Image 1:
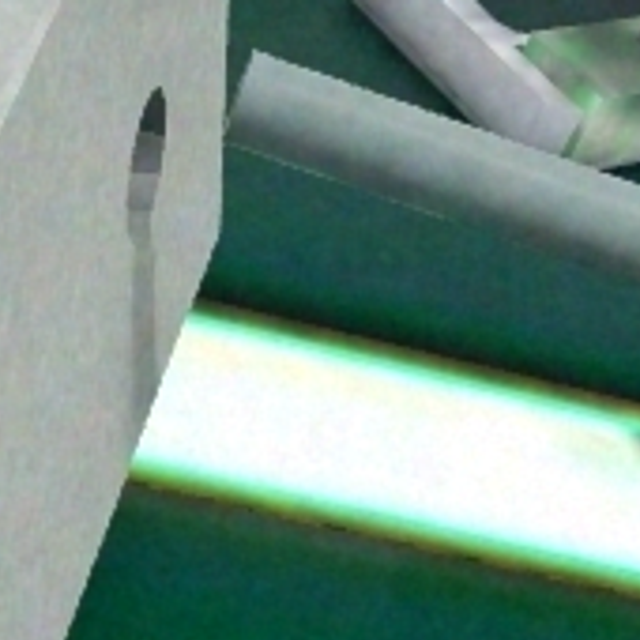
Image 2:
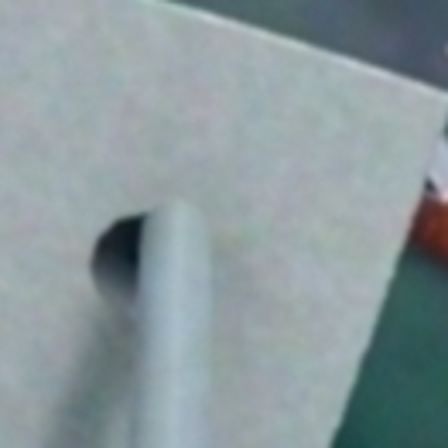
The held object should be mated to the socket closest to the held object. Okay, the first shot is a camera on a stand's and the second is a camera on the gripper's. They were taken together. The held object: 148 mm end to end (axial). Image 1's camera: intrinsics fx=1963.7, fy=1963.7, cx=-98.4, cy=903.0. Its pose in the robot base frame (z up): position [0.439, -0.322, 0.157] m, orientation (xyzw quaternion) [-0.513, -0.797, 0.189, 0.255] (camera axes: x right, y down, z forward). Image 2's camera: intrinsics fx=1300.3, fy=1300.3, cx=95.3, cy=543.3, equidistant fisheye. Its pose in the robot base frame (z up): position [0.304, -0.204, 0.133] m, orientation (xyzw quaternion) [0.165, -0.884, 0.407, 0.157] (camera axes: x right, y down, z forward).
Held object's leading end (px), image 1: [237, 96]
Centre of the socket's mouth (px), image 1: [146, 166]
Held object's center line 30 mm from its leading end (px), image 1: [596, 221]
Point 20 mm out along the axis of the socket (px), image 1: [392, 199]
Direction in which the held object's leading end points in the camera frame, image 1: [-0.95, -0.32, -0.03]
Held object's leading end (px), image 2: [176, 228]
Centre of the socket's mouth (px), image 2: [143, 266]
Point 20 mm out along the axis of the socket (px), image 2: [142, 307]
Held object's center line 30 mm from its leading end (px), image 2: [171, 385]
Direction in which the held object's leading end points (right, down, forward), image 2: [0.06, -0.65, 0.75]
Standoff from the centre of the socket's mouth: 7 mm
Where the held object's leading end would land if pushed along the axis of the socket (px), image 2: [175, 217]
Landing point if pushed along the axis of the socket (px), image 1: [152, 85]
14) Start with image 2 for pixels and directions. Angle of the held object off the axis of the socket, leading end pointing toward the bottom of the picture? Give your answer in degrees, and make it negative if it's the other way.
-17.1
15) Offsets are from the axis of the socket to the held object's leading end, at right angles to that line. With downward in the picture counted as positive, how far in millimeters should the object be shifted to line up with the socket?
+6 mm
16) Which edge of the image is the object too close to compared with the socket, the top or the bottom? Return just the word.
top
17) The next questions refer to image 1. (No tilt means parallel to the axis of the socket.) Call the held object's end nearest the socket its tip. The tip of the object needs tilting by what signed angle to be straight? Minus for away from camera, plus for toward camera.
-13.4°
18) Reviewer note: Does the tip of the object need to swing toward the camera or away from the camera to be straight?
The tip needs to swing 13.4° away from the camera.
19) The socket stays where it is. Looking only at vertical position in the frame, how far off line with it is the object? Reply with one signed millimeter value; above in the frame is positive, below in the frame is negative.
+6 mm
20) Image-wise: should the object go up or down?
Down
